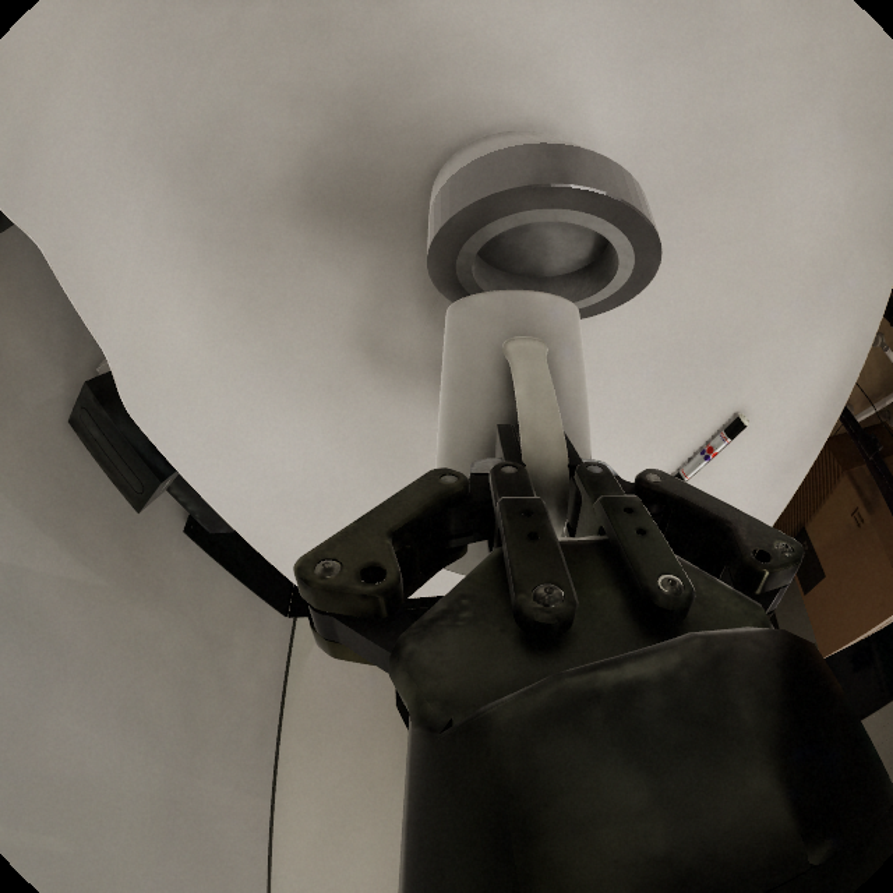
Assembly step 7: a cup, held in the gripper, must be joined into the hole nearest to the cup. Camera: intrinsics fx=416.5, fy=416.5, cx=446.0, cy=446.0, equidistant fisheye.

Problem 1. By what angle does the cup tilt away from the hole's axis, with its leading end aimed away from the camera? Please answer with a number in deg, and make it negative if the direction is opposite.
-12

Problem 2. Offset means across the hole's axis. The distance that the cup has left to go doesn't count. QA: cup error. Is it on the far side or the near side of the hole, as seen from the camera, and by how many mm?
Far side, 20 mm

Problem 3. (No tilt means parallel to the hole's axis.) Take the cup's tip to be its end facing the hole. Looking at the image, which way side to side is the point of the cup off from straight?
Right
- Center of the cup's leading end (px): [512, 312]
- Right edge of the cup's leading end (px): [578, 311]
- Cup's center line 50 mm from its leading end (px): [514, 406]
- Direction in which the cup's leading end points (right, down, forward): [0.01, -1.00, -0.01]
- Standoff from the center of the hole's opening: 12 mm
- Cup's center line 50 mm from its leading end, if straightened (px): [517, 402]
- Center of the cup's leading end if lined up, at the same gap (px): [548, 290]
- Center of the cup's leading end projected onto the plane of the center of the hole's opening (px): [511, 293]
